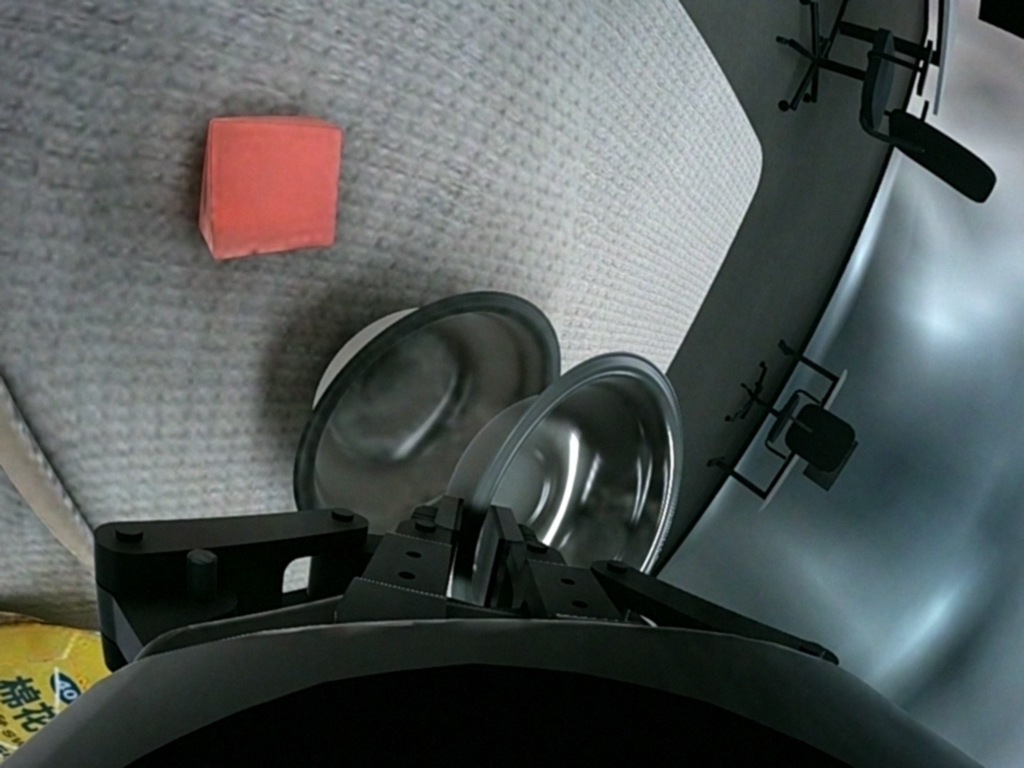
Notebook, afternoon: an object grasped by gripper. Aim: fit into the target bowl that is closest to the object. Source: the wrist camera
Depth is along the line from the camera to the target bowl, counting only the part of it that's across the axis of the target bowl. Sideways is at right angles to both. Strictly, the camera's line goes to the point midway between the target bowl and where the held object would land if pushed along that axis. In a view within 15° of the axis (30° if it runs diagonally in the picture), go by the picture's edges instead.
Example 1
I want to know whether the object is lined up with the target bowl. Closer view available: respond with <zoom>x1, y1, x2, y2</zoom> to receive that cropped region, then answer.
<zoom>120, 100, 670, 650</zoom>
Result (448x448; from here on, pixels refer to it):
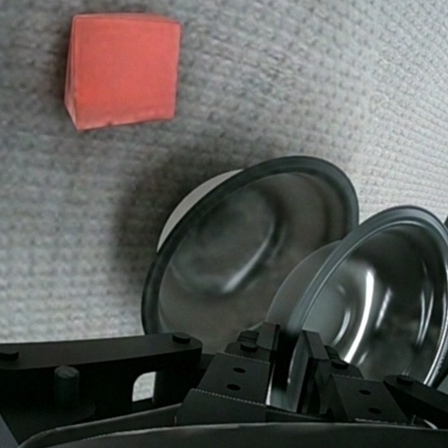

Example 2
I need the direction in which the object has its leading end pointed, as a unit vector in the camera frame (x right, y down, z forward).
[-0.68, -0.18, 0.71]

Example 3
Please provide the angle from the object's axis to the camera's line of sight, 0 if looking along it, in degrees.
50

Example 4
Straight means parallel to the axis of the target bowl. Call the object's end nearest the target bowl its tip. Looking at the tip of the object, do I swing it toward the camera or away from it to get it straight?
Toward

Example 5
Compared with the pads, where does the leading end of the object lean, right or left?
Left

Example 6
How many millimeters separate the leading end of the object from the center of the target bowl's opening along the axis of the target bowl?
26 mm

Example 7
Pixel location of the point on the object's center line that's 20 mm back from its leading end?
(348, 332)

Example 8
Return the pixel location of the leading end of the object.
(321, 319)

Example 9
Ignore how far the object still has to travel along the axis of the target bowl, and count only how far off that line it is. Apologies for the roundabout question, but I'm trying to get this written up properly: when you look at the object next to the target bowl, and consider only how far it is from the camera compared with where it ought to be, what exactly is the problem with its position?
It's too far from the camera

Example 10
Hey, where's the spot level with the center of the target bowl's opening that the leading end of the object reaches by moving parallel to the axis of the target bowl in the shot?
(290, 290)

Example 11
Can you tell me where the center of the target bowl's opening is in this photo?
(264, 278)
